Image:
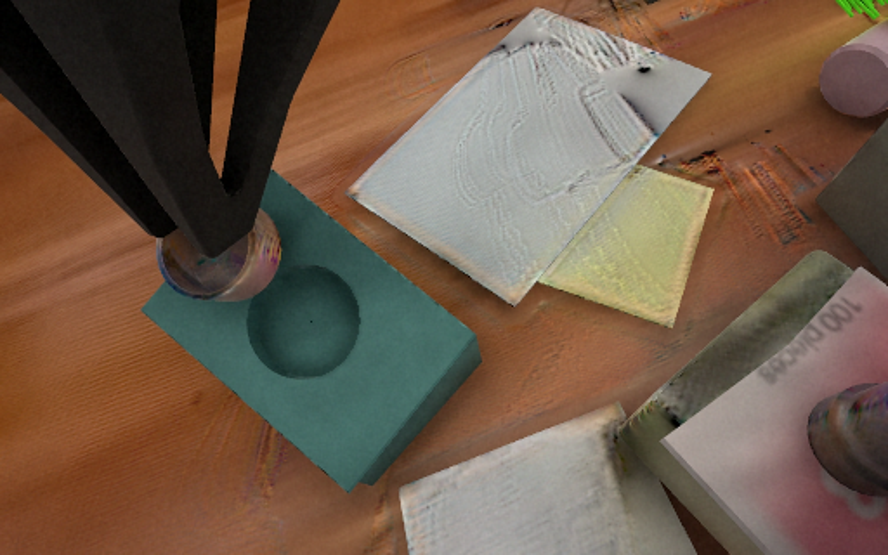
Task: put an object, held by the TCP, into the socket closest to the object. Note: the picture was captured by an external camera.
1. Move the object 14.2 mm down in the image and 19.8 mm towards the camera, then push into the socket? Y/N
No. Tilt the object's tail end 4 degrees up in the image and 7 degrees towards the camera, pivoting on its leading end. Then make that move, and push it straight in.
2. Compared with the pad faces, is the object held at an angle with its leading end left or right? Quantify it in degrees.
Can't tell exactly from this view: somewhere between 13 degrees left and 26 degrees right. A closer look or another angle would help.
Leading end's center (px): [234, 251]
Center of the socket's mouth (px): [303, 321]
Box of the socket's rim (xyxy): [247, 264, 359, 379]
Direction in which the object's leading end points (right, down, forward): [0.19, 0.08, 0.98]
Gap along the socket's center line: 9.0 mm
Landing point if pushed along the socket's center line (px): [249, 256]
